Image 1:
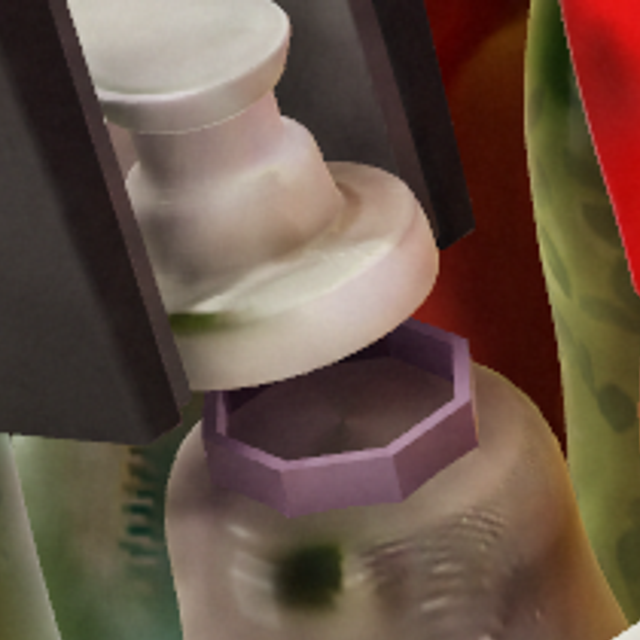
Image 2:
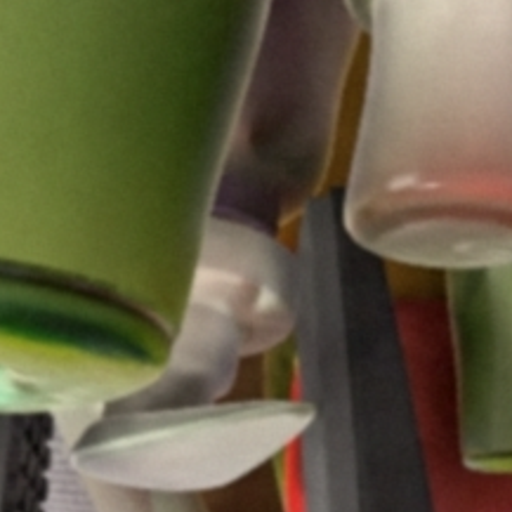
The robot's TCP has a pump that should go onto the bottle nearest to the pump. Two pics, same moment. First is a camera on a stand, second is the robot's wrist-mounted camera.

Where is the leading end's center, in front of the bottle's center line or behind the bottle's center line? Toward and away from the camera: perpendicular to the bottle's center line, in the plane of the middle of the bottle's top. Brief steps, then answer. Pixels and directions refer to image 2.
Image 2: leading end at [184, 267], bottle at [186, 236]
Image 1: leading end at [276, 309], bottle at [334, 388]
Let g be the gap along the axis, d the offset away from image 2's camera, and s the offset to the right in image 2
s ≈ 0.2 mm
In image 2 it looks 4.1 mm out along the axis: 0.94 g + 0.35 d = 4.1
In image 1 it looks 8.1 mm out along the axis: 0.84 g - 0.41 d + 0.35 s = 8.1
Solving: g = 6.6 mm, d = -6.0 mm
So: In front

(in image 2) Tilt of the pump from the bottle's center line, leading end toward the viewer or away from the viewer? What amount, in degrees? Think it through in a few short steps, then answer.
If it were straight, the pump would be seen about 71° from end-on
It's seen about 63° from end-on
Its tail end leans 71 - 63 = 8° toward the viewer, so its leading end points away from the viewer
So: 8° away

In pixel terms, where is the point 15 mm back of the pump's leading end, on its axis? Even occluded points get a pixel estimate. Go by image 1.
[229, 164]

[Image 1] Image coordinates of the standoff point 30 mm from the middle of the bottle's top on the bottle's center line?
[277, 105]

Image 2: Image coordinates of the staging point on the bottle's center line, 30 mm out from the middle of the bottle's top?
[165, 447]

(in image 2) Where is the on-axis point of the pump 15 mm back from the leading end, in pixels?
[174, 373]

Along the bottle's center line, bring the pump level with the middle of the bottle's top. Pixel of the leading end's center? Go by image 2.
[189, 221]

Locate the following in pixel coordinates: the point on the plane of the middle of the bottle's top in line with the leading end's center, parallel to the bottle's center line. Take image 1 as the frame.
[289, 369]

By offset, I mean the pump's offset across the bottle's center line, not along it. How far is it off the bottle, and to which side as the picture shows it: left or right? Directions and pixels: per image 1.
3.7 mm to the left

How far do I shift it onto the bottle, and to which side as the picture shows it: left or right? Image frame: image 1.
3.7 mm to the right
